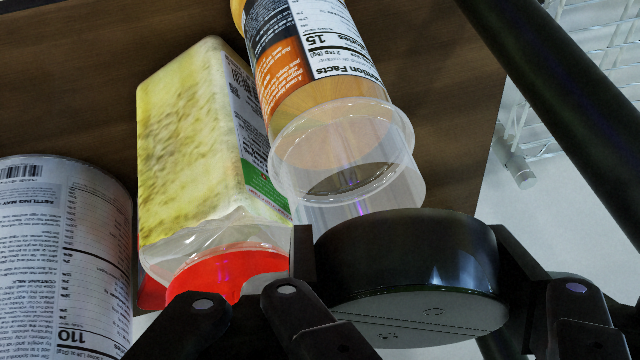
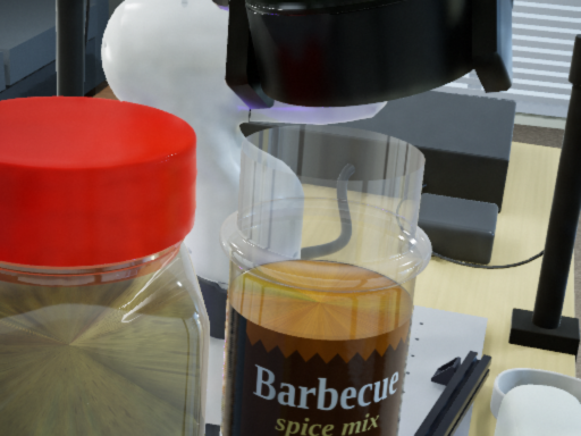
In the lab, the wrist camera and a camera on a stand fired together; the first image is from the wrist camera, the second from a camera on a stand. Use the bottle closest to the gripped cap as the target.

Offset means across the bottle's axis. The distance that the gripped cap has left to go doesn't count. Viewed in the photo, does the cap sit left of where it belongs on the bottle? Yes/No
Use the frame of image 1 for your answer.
No

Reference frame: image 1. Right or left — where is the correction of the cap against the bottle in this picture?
Left

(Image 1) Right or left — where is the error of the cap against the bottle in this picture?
Right

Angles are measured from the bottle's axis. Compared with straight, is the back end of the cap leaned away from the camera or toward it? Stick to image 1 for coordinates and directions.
Away from the camera

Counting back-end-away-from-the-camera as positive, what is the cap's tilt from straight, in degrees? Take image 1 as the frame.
4 degrees

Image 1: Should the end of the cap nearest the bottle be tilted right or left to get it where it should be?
left

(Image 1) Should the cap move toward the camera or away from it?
away

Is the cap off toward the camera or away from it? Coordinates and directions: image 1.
toward
